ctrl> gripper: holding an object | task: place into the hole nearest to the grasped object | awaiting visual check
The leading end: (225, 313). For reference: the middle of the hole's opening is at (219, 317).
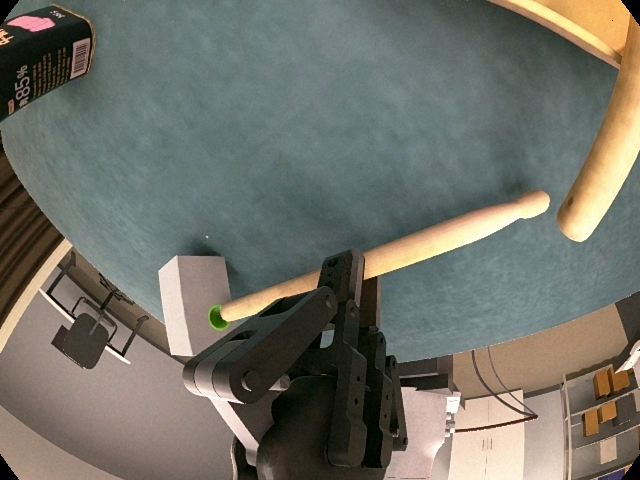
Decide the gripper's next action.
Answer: Tilt the object's tail end 8.4° nearer to the camera, pivoting on its leading end. Shift the object 0.002 m toward the bottom of the picture and 0.006 m nearer to the camera. Then slide it straight in.
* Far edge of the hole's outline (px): (228, 315)
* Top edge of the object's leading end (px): (223, 305)
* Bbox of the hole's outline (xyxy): [209, 306, 228, 328]
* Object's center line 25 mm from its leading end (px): (244, 307)
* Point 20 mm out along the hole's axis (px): (231, 314)
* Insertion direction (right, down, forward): [-0.75, 0.33, 0.57]
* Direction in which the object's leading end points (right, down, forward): [-0.83, 0.35, 0.44]
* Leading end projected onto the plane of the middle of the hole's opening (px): (224, 313)
